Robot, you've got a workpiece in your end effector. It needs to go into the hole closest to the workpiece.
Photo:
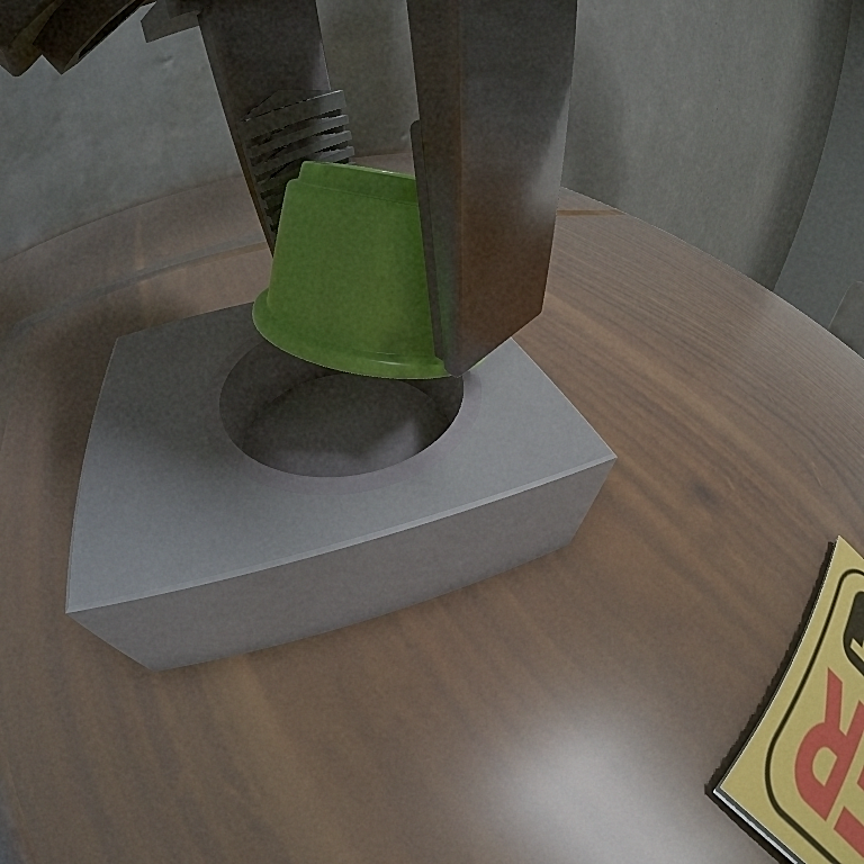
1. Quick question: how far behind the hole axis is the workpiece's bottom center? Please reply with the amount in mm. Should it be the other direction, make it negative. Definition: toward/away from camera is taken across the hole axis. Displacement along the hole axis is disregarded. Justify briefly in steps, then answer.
Bottom at [372, 322], hole at [339, 379]
Gap along the axis ≈ 10.2 mm
Pushed straight in, it lands at [373, 361]
Its miss has a component of 16.1 px away from the viewer
Scale that way ≈ 2.76 px/mm
Offset = 16.1 / 2.76 = 5.8 mm
Final answer: +5.8

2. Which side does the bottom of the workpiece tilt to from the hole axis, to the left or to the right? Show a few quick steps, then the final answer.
Bottom at [372, 322]
30 mm back along its center line: [400, 181]
If it were straight, that would be at [370, 182]
The difference has a component of 32.1 px to the right
At about 5.46 px/mm, that's 32.1 / 5.46 = 5.9 mm
Its top leans asin(5.9 / 30) = 11° that way, so its bottom points to the left
Final answer: left

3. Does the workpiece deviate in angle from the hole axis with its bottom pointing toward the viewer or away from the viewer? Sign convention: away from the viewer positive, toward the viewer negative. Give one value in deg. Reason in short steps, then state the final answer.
If it were straight, the workpiece would be seen about 59° from end-on
It's seen about 69° from end-on
Its top leans 69 - 59 = 10° away from the viewer, so its bottom points toward the viewer
Final answer: -10

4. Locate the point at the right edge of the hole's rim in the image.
[460, 371]

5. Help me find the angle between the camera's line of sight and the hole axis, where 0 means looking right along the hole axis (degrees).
52 degrees

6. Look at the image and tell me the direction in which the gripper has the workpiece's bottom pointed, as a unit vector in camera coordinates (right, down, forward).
[-0.22, 0.81, 0.55]

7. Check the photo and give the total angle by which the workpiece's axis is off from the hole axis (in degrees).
15 degrees
